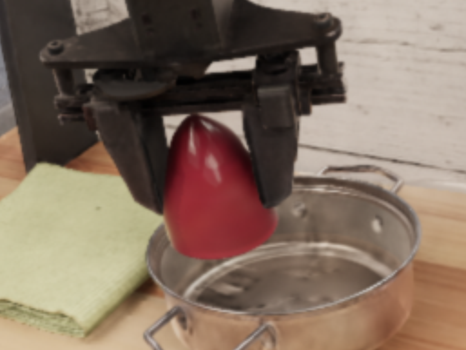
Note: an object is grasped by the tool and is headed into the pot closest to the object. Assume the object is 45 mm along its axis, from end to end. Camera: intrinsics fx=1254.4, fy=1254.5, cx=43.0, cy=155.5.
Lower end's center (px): (222, 227)
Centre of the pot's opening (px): (278, 239)
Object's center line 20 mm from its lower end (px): (213, 181)
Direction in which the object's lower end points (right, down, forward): [0.23, 0.85, 0.47]
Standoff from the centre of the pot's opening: 2.4 mm
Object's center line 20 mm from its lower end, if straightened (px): (214, 179)
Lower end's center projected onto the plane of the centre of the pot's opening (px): (223, 233)
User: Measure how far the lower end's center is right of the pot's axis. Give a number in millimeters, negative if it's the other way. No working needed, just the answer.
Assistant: -19.1
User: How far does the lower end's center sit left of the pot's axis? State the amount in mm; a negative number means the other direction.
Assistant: 19.1
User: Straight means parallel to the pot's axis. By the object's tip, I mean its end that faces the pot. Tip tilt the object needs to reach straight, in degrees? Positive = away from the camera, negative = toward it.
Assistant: -5°
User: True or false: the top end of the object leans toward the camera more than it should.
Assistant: True
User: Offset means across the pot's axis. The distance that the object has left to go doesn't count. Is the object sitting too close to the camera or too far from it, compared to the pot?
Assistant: Too far
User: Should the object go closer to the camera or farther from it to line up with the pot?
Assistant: Closer
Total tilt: 5 deg
